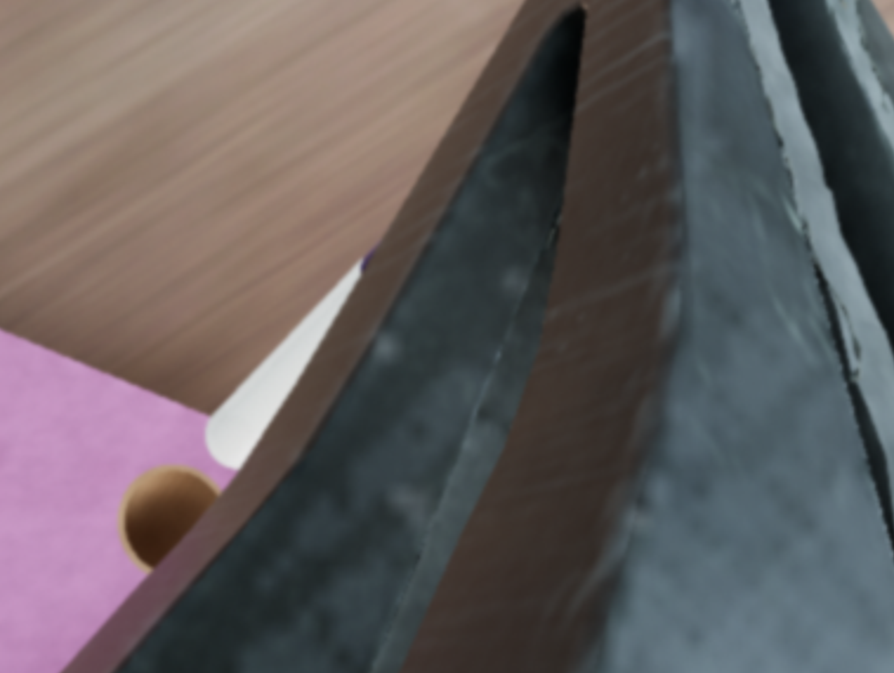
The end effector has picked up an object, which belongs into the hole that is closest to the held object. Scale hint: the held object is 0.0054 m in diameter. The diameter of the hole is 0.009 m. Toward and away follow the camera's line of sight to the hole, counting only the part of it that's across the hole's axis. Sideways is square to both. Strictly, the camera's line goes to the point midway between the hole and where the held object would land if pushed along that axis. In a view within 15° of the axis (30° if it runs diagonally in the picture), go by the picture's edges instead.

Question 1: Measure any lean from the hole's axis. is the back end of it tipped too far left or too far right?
right

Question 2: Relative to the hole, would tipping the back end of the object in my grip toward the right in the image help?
No

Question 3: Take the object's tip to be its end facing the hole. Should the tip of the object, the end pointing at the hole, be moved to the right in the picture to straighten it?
Yes

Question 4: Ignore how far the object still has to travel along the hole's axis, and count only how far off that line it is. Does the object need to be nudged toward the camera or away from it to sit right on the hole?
Toward it

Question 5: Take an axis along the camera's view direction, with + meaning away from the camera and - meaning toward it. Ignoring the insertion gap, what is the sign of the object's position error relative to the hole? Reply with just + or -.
+

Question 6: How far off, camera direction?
3.3 mm too far from the camera.
